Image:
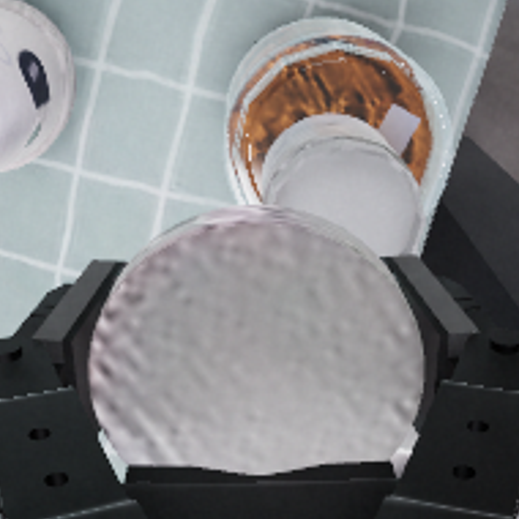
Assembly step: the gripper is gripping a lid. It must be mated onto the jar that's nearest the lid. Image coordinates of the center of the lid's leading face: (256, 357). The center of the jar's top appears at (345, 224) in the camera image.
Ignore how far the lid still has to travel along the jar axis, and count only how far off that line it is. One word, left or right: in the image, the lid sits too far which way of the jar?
left
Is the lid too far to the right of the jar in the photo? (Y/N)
N
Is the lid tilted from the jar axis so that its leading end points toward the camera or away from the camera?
away
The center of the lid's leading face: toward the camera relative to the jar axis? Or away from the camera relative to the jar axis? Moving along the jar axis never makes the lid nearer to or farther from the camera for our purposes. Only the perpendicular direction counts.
toward
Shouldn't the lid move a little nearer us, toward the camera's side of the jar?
No
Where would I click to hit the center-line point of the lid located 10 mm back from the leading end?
(256, 384)
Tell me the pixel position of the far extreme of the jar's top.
(360, 296)
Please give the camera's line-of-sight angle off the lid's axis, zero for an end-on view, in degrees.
25
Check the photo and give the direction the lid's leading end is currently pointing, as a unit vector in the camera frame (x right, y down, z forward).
[-0.01, -0.22, 0.97]
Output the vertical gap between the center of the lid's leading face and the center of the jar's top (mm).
101.1
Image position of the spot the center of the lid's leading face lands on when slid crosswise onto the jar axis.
(415, 418)
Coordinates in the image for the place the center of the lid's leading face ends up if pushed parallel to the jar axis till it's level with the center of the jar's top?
(247, 180)
